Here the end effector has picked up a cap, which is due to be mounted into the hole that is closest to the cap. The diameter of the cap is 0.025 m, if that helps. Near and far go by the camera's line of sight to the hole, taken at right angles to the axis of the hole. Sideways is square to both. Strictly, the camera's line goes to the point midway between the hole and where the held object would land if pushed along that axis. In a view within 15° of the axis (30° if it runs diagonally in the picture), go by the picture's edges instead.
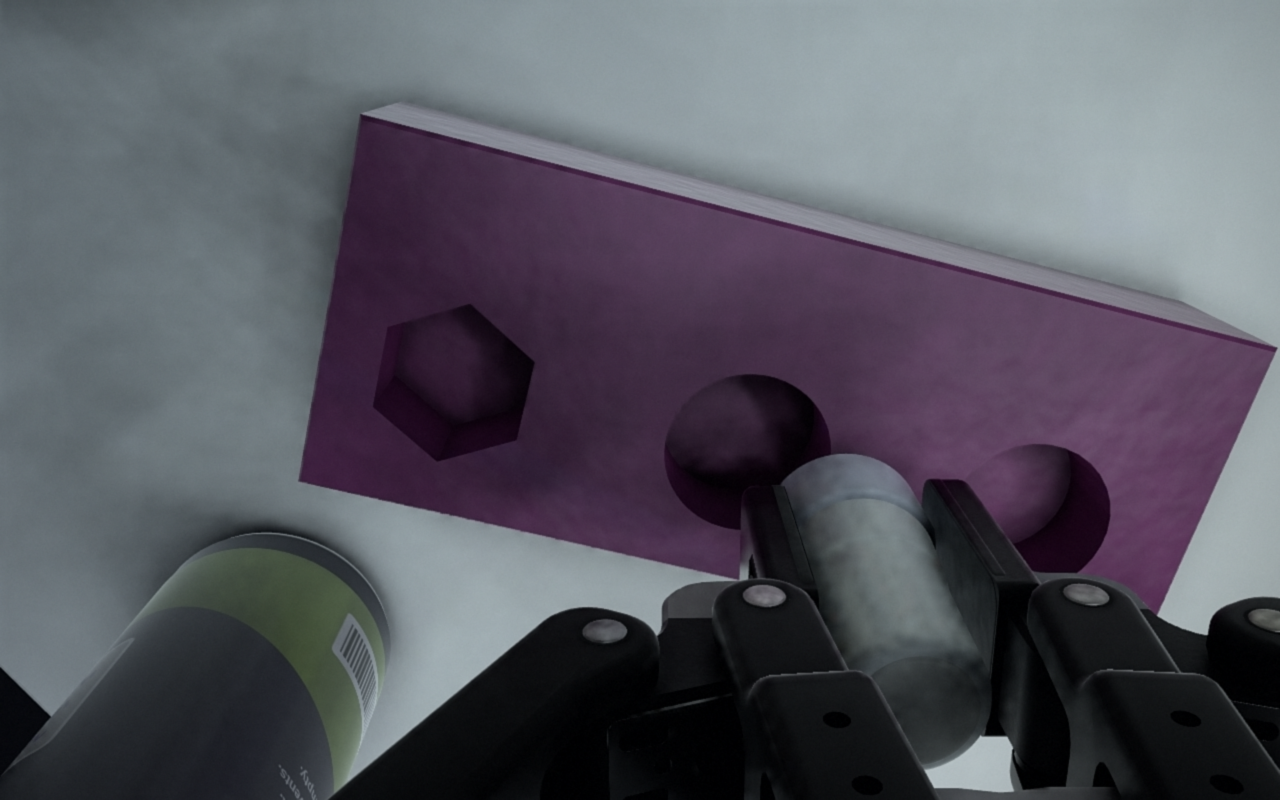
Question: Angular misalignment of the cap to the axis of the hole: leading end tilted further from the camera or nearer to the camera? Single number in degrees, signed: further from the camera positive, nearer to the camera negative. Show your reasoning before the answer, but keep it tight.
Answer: Leading end at (840, 524)
50 mm back along its center line: (913, 705)
If it were straight, that would be at (917, 702)
The difference has a component of 1.5 px further from the camera
At about 7.19 px/mm, that's 1.5 / 7.19 = 0.2 mm
Its tail end leans asin(0.2 / 50) = 0° that way
So: 0

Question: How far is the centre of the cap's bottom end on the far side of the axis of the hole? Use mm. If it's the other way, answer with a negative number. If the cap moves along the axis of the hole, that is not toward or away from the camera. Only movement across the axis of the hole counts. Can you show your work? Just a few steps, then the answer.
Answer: Leading end at (840, 524), hole at (747, 453)
Gap along the axis ≈ 13.9 mm
Pushed straight in, it lands at (826, 490)
Its miss has a component of 60.3 px further from the camera
Scale that way ≈ 5.35 px/mm
Offset = 60.3 / 5.35 = 11.3 mm
So: 11.3

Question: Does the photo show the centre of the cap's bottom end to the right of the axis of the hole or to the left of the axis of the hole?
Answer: right
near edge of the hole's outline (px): (720, 379)
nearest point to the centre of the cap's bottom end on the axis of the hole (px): (756, 485)
